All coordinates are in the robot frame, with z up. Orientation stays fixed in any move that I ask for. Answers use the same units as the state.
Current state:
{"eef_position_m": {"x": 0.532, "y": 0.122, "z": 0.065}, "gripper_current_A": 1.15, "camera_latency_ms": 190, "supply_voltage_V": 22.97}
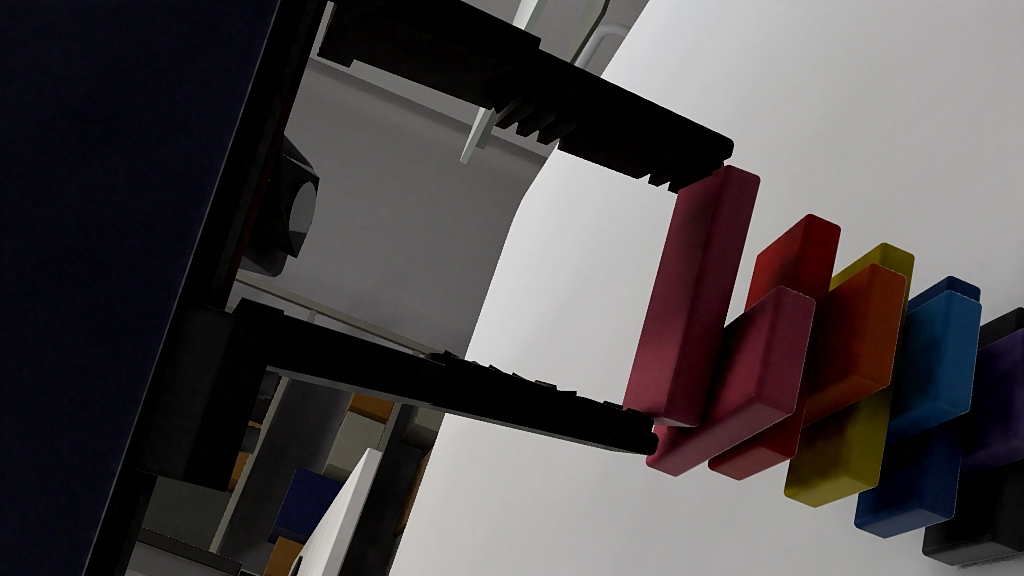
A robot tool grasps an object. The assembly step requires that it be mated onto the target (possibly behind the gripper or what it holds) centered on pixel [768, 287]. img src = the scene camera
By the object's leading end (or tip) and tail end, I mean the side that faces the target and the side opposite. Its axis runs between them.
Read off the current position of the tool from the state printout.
{"x": 0.532, "y": 0.122, "z": 0.065}
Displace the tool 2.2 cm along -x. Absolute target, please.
{"x": 0.510, "y": 0.122, "z": 0.065}
